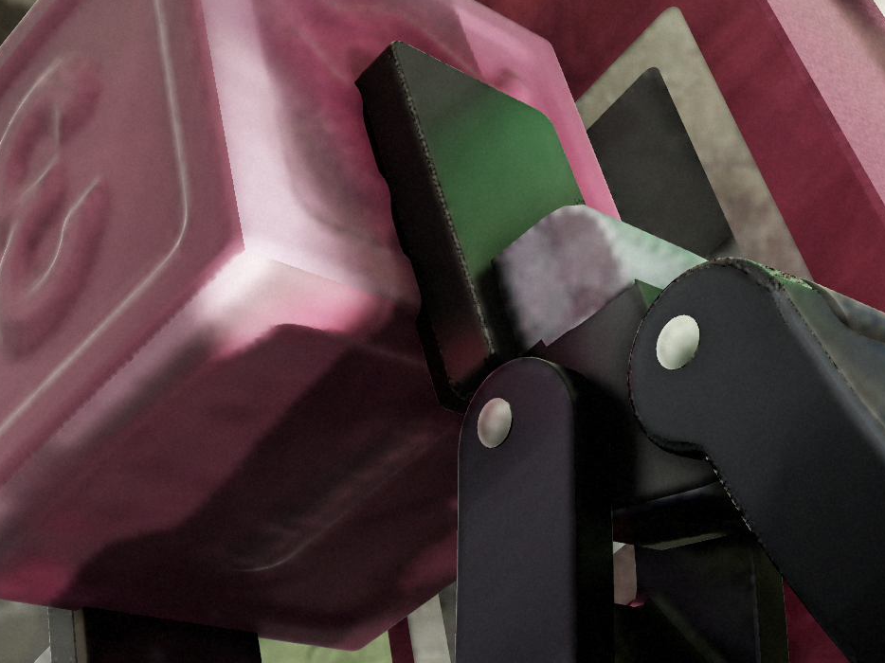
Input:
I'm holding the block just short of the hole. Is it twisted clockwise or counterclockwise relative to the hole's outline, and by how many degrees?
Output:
Clockwise, 3 degrees.

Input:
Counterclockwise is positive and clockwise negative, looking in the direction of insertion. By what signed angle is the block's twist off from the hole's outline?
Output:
-3°

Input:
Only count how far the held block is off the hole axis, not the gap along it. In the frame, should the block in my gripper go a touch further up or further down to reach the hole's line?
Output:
up

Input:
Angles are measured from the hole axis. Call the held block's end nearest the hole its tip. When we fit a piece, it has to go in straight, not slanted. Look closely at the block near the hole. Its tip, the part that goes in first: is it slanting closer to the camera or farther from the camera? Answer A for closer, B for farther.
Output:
B

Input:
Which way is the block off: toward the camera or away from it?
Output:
Away from the camera, 1.6 mm.

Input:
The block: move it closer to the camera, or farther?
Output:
Closer

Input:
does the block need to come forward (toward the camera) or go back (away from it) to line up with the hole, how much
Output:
forward, 1.6 mm

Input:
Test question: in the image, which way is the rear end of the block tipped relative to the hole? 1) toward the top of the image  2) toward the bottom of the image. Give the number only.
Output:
2

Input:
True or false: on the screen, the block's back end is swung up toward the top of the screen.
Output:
False

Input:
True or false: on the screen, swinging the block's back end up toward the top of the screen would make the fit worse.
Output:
False
